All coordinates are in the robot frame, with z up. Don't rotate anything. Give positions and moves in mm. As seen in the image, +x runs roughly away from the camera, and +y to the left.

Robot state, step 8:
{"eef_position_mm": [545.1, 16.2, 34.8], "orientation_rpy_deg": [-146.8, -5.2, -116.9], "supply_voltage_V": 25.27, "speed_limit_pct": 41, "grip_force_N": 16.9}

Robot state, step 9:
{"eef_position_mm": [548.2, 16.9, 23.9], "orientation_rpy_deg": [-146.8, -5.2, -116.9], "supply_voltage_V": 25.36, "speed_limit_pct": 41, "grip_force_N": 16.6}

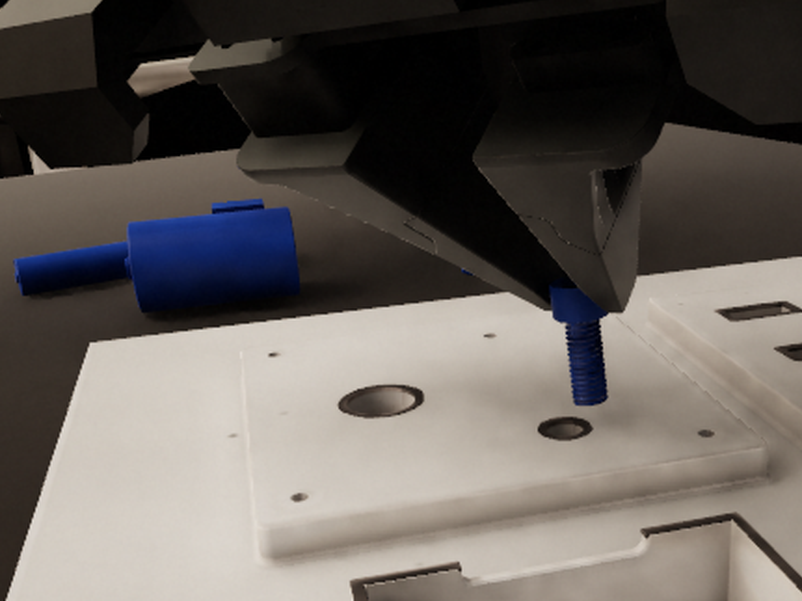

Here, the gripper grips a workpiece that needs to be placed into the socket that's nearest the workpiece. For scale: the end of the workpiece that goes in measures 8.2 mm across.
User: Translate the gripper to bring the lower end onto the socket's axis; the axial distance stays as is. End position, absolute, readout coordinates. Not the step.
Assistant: [544.5, 22.9, 23.9]
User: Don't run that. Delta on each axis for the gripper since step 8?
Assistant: [3.1, 0.7, -10.9]
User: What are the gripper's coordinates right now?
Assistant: [548.2, 16.9, 23.9]
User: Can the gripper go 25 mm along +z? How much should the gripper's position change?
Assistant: [0.0, 0.0, 25.0]
